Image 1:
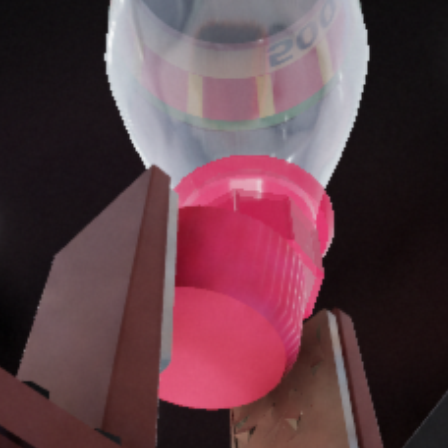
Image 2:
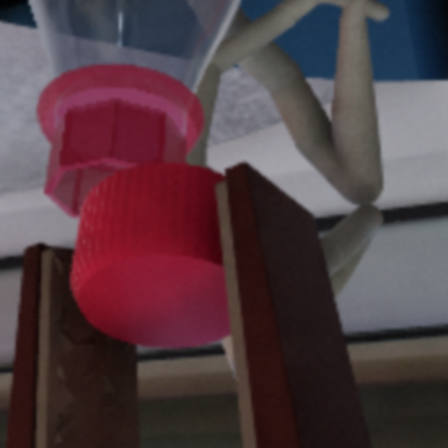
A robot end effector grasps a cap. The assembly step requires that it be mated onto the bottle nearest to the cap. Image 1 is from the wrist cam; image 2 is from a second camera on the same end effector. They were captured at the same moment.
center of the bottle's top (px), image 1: (251, 288)
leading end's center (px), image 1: (211, 278)
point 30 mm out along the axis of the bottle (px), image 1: (260, 421)
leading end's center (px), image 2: (170, 221)
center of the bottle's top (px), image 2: (114, 194)
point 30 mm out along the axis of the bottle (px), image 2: (98, 361)
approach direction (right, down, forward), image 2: [0.01, -0.82, 0.57]
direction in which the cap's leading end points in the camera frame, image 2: [0.00, -0.71, 0.70]
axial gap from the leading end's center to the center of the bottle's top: 8 mm
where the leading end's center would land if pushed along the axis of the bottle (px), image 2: (172, 182)
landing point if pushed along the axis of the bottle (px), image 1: (210, 247)
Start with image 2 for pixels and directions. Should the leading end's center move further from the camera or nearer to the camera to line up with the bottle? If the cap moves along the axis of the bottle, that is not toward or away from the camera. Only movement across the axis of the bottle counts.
further
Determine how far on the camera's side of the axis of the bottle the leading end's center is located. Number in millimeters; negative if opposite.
6
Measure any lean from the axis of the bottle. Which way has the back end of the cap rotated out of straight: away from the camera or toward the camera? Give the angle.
Toward the camera, 10°
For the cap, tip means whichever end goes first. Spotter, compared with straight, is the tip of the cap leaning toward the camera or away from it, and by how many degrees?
Away from the camera, 10°
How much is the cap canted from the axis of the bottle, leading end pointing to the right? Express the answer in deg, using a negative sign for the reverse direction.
1
